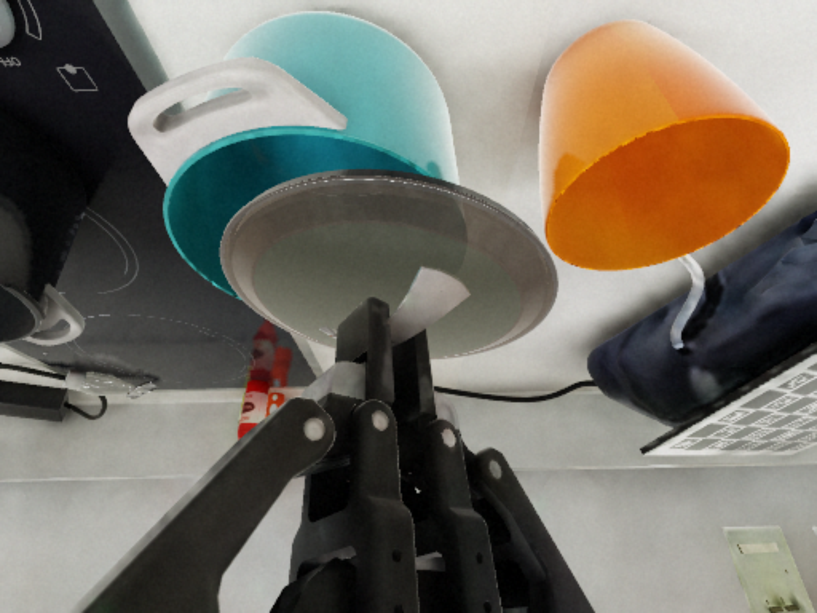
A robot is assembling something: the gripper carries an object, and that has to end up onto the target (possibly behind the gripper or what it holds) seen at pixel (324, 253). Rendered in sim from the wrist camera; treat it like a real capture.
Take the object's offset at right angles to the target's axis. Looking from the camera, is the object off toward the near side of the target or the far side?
Near side
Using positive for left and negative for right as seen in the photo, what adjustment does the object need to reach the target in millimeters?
+25.3 mm
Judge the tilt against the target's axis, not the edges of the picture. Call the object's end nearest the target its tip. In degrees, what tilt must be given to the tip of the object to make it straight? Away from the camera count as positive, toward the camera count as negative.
+2°
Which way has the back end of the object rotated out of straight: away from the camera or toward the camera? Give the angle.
Away from the camera, 2°
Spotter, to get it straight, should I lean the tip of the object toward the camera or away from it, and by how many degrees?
Away from the camera, 2°
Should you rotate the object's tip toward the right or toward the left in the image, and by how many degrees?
Toward the left, 6°
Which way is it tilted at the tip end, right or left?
right
